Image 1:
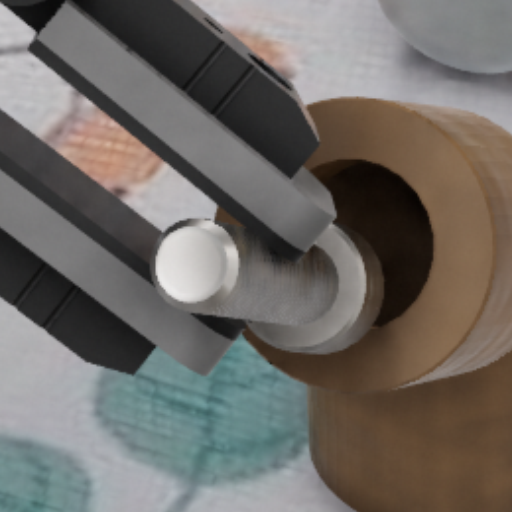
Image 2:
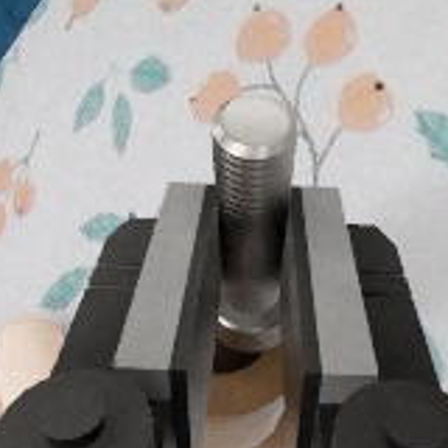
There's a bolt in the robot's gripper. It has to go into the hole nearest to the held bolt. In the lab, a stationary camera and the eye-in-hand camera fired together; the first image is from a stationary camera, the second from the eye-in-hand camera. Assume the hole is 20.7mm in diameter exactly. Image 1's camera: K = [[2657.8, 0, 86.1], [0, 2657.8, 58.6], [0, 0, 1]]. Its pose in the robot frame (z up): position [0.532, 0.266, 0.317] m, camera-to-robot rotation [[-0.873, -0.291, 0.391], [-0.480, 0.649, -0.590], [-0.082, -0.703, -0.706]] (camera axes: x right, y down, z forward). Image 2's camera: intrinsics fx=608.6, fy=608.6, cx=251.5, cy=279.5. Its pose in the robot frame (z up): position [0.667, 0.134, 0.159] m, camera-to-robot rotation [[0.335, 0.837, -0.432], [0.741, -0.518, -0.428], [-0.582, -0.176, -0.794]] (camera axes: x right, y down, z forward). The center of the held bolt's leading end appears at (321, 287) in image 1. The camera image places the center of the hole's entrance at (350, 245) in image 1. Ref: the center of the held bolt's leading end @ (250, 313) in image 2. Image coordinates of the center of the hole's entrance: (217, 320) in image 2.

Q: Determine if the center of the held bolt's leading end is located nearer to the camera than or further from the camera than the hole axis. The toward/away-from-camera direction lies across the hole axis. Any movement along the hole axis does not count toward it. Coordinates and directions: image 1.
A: Further
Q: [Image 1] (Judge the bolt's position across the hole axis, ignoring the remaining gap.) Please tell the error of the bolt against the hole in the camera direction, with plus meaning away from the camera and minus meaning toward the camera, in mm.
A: +3 mm
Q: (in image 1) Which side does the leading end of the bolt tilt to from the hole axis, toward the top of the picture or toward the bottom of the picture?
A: Down
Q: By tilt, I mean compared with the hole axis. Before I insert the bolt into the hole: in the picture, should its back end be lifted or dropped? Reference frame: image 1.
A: Dropped
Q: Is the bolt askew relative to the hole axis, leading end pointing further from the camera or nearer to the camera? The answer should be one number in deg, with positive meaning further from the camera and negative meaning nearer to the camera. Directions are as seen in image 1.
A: 3
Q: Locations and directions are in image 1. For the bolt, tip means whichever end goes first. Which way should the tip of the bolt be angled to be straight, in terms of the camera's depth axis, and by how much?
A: Toward the camera, 3°
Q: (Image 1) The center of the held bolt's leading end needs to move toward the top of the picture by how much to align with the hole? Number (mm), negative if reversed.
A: 5
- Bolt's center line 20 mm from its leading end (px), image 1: (273, 278)
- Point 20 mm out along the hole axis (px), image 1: (296, 248)
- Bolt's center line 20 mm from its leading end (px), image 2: (251, 257)
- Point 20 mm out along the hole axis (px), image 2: (225, 265)
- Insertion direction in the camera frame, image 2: [-0.10, 0.49, 0.87]
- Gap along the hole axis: 2 mm
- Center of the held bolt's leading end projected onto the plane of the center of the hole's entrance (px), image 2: (249, 318)
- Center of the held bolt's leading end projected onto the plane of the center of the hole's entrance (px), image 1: (327, 286)
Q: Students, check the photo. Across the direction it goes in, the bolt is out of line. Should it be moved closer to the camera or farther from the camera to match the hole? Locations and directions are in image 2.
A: Closer
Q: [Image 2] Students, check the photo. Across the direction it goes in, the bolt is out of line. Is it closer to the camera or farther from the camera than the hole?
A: Farther
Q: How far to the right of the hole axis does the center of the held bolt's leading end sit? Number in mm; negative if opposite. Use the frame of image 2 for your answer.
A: 6
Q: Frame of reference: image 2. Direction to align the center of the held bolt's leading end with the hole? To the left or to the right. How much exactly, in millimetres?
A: 6 mm left
